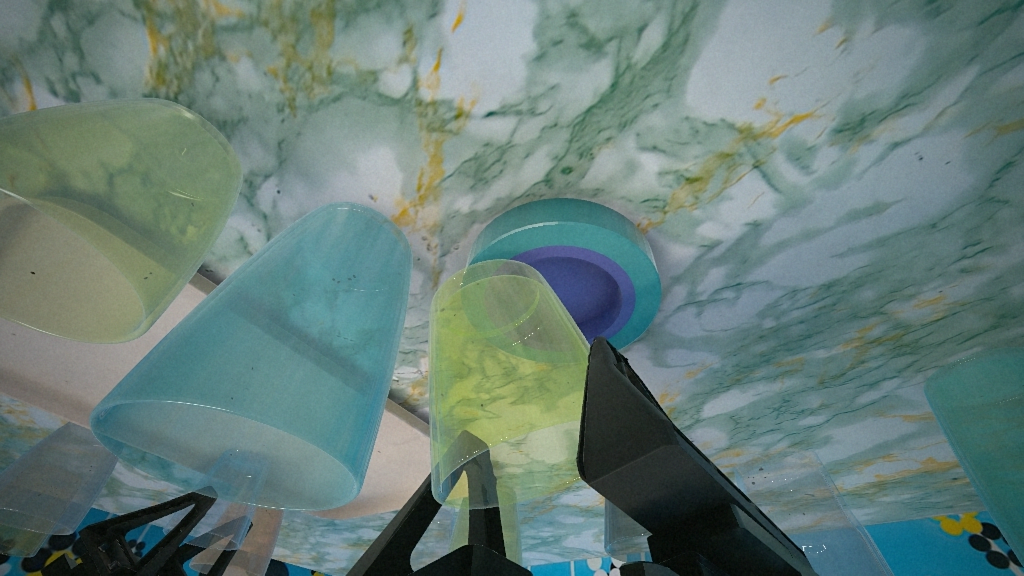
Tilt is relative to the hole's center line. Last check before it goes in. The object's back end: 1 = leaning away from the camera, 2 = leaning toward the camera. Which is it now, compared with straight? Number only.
1
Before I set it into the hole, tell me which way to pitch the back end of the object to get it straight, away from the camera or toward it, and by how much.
Toward the camera by 5°
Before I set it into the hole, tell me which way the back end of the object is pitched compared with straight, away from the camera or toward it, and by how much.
Away from the camera by 5°
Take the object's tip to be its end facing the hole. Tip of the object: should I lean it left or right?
Right.
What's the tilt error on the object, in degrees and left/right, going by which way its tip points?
20° left
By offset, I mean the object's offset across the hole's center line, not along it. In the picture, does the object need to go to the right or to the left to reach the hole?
It needs to go to the right.
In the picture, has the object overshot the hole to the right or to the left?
It has overshot to the left.
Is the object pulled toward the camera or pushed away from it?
pulled
